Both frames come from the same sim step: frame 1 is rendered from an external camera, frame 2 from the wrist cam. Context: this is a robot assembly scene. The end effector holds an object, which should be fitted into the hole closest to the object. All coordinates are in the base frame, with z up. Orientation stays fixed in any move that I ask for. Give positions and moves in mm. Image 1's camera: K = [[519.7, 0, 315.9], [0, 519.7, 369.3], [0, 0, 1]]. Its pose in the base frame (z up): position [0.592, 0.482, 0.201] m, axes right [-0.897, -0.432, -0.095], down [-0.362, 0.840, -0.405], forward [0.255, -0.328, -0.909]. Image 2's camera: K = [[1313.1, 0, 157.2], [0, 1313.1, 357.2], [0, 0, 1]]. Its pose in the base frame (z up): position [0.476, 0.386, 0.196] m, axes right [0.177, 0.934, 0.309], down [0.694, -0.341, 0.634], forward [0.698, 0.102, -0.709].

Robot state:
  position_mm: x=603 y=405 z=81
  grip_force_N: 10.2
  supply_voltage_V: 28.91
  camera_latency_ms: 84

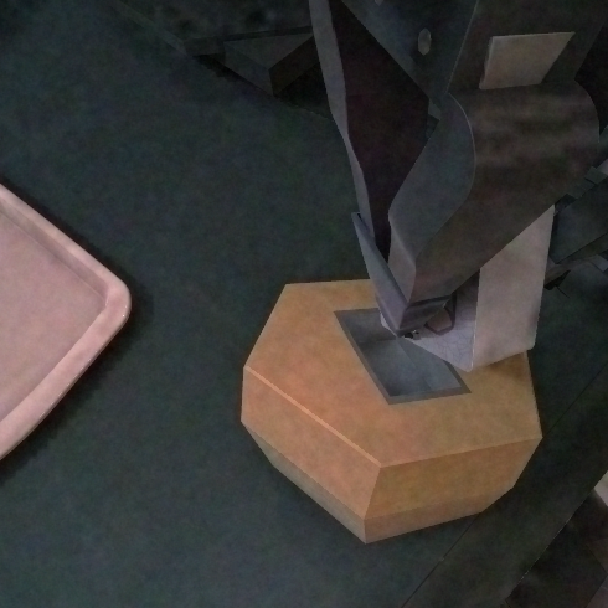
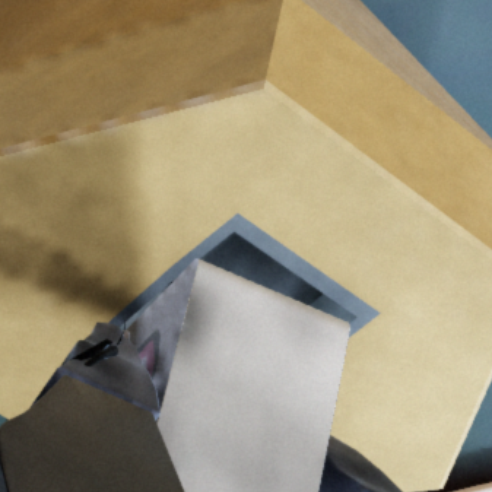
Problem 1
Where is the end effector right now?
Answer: x=603 y=405 z=81
